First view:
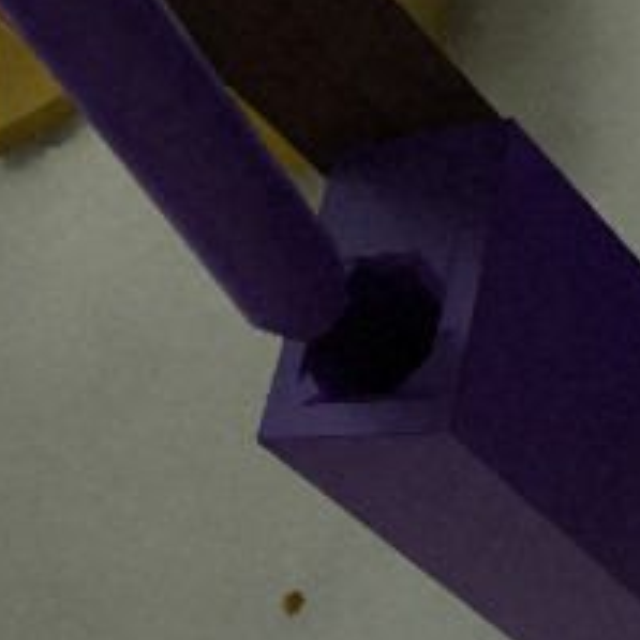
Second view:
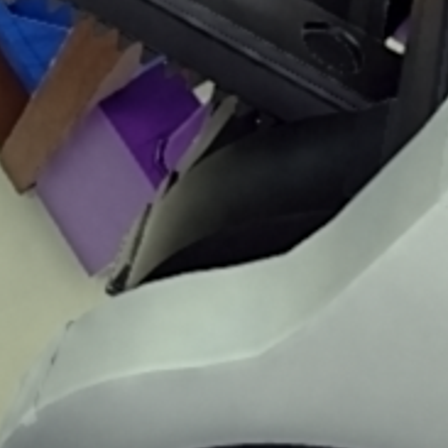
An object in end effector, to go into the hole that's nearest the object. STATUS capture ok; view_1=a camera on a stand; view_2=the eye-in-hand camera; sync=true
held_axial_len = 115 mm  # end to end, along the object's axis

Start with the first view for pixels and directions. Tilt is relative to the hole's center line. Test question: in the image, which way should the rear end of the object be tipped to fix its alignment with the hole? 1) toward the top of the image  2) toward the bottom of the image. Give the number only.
2
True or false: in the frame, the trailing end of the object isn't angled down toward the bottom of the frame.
True
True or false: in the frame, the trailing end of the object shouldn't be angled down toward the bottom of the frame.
False
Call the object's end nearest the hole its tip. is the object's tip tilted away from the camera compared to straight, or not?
yes
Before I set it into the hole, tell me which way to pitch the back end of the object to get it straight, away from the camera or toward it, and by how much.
Away from the camera by 6°
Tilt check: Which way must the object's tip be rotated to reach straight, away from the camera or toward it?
The tip must be rotated 6° toward the camera.
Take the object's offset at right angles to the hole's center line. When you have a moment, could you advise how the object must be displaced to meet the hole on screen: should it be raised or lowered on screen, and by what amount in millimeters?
Raised, 2.3 mm
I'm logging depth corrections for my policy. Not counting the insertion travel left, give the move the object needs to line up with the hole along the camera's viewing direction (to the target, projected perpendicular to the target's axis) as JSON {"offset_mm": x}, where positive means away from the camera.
{"offset_mm": -2.5}
